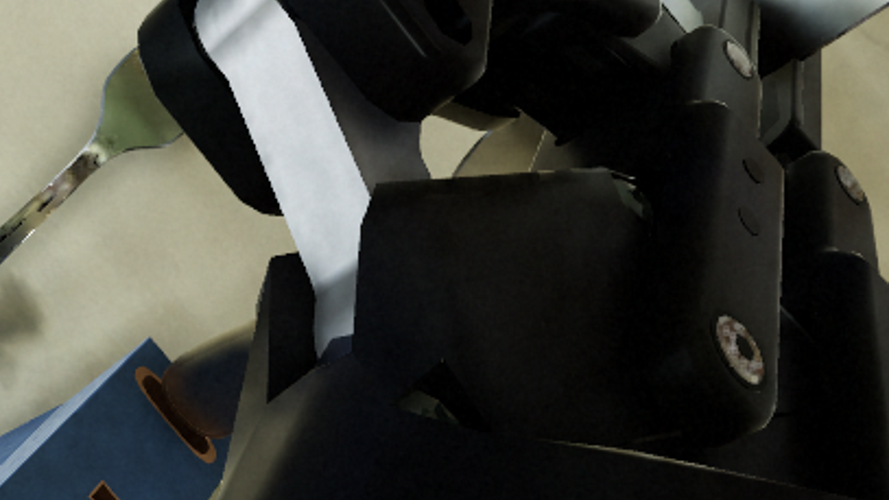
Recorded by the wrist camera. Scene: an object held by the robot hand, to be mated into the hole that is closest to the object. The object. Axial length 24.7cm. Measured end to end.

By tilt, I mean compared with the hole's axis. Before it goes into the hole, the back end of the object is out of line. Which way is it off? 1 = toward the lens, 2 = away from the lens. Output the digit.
1
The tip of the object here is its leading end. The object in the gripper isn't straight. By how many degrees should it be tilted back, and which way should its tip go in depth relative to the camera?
22.0°, tip toward the camera
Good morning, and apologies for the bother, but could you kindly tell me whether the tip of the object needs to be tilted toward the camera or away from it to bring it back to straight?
Toward
